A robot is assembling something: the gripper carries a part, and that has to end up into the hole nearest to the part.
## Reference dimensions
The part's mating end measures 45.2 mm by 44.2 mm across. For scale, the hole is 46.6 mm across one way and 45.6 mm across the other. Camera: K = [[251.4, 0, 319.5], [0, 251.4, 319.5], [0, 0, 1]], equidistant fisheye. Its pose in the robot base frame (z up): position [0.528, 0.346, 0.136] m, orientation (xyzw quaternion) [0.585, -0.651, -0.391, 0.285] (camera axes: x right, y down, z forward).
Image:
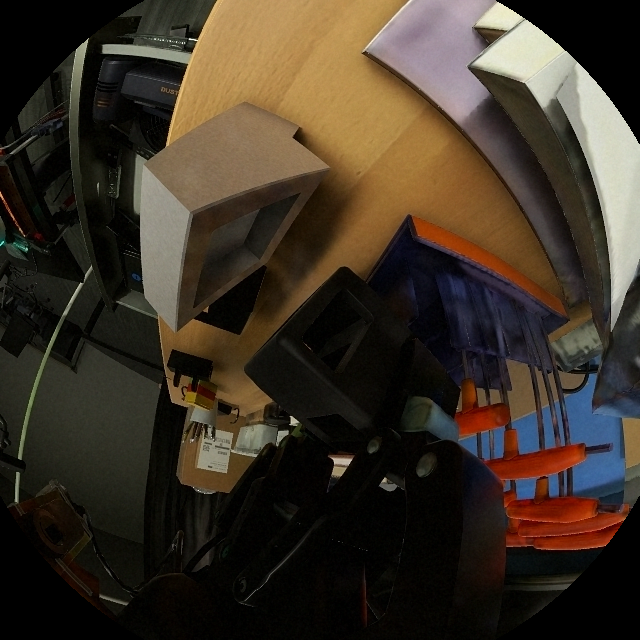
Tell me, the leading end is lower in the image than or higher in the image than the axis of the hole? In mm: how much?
lower, 6.7 mm
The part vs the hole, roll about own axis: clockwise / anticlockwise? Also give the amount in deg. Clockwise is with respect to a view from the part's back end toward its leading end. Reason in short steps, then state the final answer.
Across its leading end, its midline runs from [254, 356] to [316, 289]
Matched to the hole, that would run from [254, 355] to [315, 290]
So it's rolled about 2° anticlockwise
=> anticlockwise, 2°
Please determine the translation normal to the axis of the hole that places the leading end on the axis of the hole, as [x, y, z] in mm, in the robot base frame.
[3.9, -5.3, -3.0]
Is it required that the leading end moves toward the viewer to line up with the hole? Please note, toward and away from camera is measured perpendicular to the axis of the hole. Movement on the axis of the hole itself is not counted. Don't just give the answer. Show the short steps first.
Leading end at [288, 318], hole at [243, 250]
Gap along the axis ≈ 32.0 mm
Pushed straight in, it lands at [233, 263]
Its miss has a component of 2.1 px away from the viewer
Scale that way ≈ 0.75 px/mm
Offset = 2.1 / 0.75 = 2.8 mm
=> yes
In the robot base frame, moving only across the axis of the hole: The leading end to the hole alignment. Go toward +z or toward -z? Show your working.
Move toward the bottom of the picture ≈ -6.7 mm, along [-0.24, 0.68, 0.69]
Move away from the viewer ≈ -2.9 mm, along [-0.79, 0.28, -0.55]
z: -6.7 × 0.69 + -2.9 × -0.55 = -3.0 mm
=> -z
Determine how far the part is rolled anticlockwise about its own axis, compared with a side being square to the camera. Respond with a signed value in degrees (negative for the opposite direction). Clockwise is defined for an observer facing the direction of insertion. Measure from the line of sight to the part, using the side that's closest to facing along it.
-34
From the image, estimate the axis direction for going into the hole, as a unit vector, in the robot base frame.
[0.56, 0.68, -0.47]
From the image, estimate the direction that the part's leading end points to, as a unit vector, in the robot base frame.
[0.57, 0.68, -0.46]
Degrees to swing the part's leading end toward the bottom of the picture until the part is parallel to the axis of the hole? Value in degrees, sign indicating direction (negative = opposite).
0
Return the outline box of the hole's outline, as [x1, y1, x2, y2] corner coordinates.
[192, 192, 301, 309]
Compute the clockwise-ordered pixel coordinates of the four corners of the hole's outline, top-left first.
[212, 230], [301, 192], [259, 260], [192, 309]
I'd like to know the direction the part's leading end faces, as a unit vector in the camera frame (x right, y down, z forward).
[-0.71, -0.69, -0.11]
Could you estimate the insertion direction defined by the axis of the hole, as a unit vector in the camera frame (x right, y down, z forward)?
[-0.71, -0.69, -0.10]
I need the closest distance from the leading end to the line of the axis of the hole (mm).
7.2 mm
